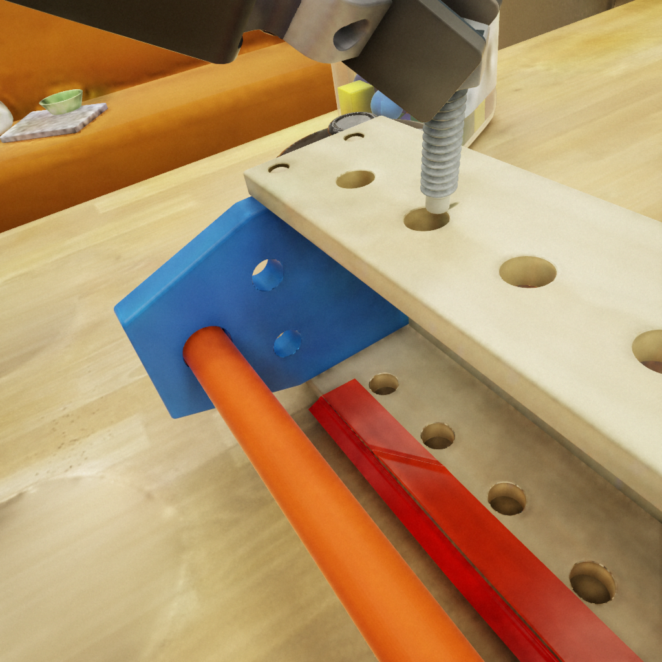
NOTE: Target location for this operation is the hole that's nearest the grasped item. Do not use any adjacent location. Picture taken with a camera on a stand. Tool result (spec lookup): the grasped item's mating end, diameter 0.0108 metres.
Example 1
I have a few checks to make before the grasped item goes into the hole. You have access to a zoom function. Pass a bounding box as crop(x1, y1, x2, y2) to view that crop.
crop(340, 60, 540, 260)
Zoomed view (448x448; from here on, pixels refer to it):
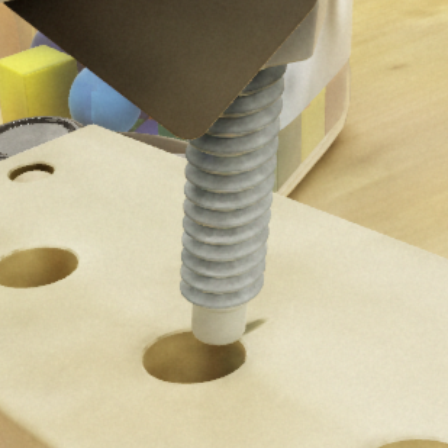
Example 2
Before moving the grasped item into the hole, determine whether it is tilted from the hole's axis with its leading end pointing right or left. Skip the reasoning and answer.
left
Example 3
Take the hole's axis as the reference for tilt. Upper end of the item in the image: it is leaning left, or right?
right
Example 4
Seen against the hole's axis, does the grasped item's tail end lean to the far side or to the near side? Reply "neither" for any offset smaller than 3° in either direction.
near side
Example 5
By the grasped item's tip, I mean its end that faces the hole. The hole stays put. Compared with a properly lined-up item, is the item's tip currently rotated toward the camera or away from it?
The tip is rotated 8° away from the camera.
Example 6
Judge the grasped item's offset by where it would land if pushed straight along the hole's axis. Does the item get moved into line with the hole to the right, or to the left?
left
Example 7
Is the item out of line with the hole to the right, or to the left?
right
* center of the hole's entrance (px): (193, 355)
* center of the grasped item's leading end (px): (217, 330)
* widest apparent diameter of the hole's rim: 105 px
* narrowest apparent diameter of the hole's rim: 53 px
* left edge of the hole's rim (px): (141, 359)
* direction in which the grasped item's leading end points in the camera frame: [0.09, 0.64, 0.76]
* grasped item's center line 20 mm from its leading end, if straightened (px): (212, 190)
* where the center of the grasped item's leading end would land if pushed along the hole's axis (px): (218, 352)
